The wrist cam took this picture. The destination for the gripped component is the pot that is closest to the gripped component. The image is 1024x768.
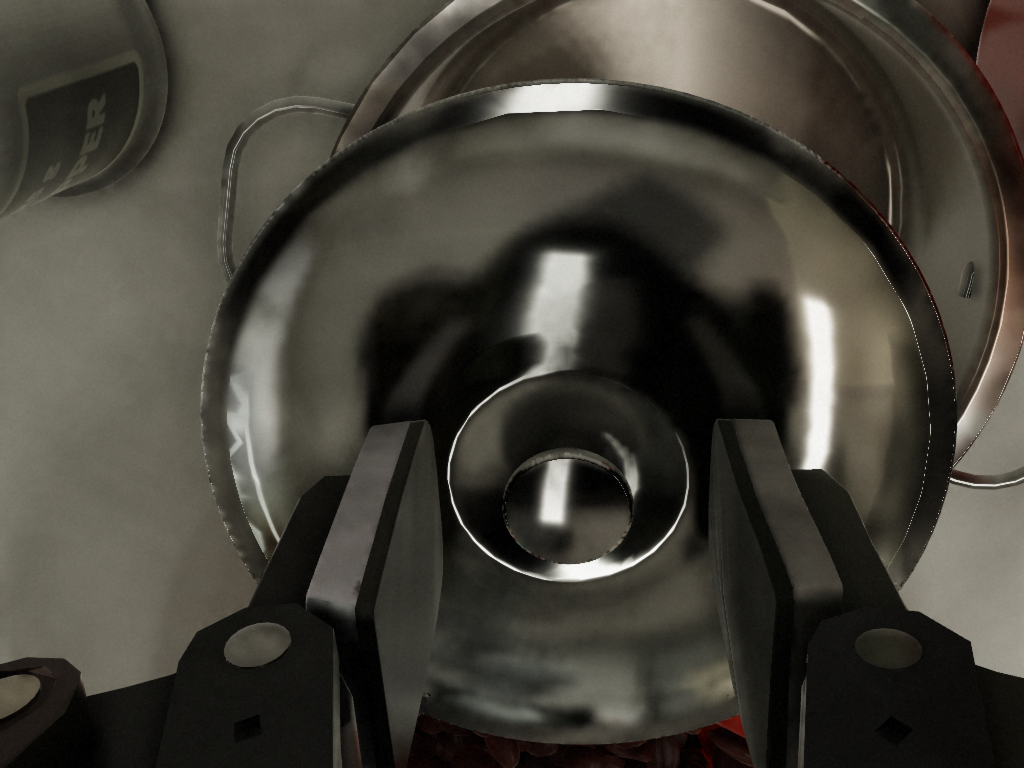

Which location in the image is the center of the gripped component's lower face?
(569, 460)
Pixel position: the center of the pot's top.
(659, 311)
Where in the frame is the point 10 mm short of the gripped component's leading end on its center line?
(568, 503)
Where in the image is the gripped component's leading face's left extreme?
(207, 463)
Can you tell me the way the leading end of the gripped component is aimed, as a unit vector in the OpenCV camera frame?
[0.07, -0.43, 0.90]
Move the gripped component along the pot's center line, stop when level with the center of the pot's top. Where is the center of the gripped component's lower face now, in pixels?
(575, 384)
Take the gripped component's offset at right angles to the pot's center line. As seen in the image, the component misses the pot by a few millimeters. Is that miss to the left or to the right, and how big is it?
To the left, 11.8 mm
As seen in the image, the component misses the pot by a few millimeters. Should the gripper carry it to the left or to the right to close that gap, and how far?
To the right, 11.8 mm
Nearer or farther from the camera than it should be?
farther
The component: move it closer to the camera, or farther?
Closer
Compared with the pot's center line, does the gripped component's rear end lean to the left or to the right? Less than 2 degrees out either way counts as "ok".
ok
